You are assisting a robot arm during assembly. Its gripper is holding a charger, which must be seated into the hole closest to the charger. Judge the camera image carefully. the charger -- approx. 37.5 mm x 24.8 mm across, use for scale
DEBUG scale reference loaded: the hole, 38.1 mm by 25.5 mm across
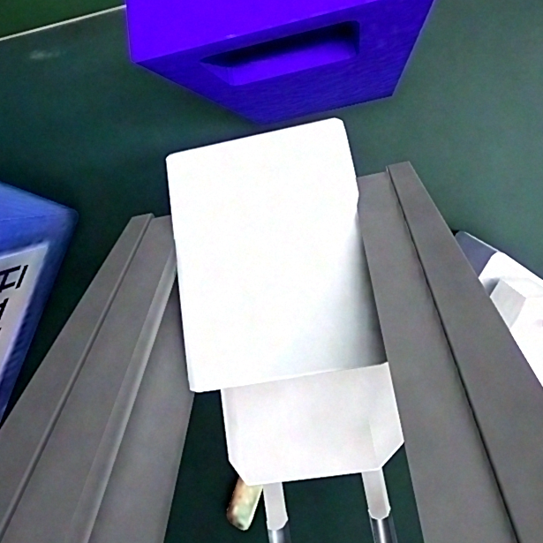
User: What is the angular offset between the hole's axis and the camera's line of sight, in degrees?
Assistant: 69.4°

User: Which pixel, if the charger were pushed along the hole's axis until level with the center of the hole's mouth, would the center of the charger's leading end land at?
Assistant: (250, 60)

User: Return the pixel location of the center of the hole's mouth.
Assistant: (286, 57)

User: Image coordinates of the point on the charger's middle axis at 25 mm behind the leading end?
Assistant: (283, 255)

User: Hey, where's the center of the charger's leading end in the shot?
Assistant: (264, 141)

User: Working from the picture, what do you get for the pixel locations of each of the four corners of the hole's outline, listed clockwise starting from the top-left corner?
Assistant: (193, 60), (359, 17), (359, 56), (233, 86)

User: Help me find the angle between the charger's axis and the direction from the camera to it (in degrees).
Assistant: 82.0°

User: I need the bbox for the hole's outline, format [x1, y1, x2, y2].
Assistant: [193, 17, 359, 86]

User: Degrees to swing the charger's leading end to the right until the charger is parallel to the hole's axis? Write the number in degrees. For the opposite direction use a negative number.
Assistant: -0.4

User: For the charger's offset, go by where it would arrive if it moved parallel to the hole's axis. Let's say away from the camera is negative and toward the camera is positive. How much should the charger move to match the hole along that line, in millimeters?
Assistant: -2.8 mm

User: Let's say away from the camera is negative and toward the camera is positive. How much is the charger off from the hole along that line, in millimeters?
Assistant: +2.8 mm

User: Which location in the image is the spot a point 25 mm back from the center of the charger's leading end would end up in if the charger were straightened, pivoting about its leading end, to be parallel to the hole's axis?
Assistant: (284, 254)

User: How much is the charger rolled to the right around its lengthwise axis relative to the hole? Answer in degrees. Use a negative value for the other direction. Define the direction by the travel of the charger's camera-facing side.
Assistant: 0.1
